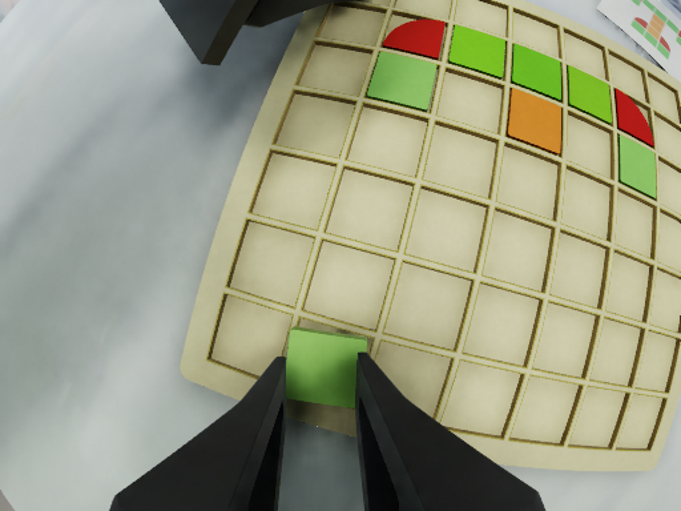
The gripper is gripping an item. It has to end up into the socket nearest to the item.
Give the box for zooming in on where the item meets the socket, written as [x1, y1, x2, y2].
[250, 290, 400, 440]
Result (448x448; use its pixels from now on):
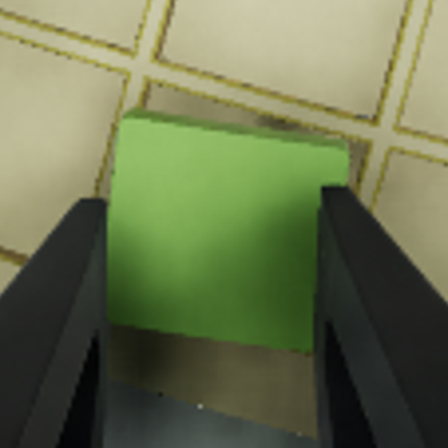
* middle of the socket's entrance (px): (227, 218)
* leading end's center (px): (221, 227)
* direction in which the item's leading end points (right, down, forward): [0.01, -0.07, 1.00]
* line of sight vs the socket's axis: 11°
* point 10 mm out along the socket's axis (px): (218, 234)

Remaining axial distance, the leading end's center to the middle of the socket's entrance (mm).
Can't tell exactly when looking along the axis: roughly 0 to 11 mm. A side view would help.

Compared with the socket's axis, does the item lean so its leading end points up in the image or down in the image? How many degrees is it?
12° up

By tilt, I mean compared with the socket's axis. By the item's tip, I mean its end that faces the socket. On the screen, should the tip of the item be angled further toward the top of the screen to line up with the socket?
No

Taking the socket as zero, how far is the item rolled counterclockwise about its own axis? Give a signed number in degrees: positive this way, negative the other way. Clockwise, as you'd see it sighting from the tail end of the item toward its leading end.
7

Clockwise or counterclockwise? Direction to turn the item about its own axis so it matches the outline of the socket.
clockwise

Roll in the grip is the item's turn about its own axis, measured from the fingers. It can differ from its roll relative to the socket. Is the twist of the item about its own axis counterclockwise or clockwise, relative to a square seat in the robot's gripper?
clockwise

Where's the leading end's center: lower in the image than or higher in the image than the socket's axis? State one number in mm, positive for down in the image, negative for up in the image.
0.2
